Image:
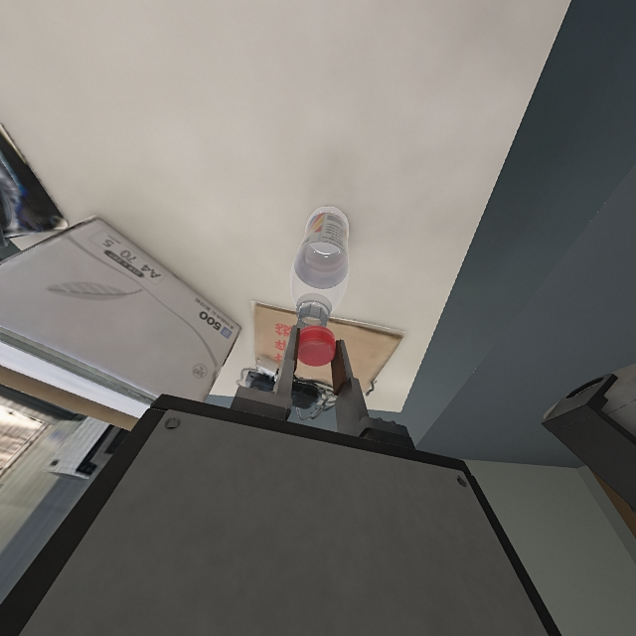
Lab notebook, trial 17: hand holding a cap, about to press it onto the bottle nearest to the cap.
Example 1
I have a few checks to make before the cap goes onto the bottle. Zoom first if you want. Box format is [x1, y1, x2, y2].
[270, 280, 370, 380]
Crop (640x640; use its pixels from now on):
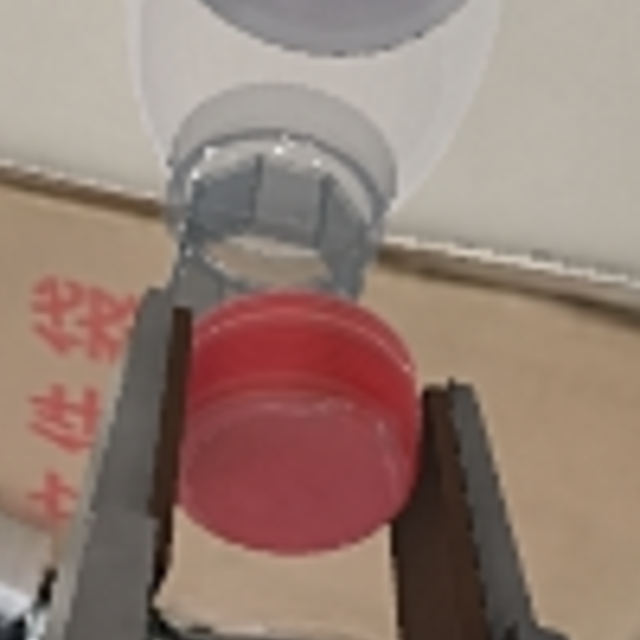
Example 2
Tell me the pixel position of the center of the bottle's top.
(261, 298)
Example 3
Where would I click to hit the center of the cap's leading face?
(295, 378)
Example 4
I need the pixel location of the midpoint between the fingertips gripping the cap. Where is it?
(292, 389)
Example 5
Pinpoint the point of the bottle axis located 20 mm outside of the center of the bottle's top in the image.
(242, 412)
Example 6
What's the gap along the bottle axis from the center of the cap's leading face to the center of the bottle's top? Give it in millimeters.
11 mm
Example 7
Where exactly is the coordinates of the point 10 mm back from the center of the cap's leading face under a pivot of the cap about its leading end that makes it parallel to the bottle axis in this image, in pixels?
(286, 438)
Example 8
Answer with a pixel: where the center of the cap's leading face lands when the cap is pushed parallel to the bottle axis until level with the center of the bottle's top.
(303, 315)
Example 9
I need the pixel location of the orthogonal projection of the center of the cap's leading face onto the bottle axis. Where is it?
(251, 360)
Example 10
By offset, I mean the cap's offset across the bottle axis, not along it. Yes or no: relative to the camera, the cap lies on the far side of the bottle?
Yes
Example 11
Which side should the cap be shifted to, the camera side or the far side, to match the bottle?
The camera side, 2 mm.
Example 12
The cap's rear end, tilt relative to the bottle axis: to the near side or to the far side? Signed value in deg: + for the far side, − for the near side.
-4.8
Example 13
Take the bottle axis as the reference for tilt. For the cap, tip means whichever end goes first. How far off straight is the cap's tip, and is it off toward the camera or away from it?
4.8°, away from the camera
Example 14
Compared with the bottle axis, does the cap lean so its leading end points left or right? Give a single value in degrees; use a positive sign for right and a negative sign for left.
-2.3
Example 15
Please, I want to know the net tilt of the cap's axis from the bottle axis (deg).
5.3
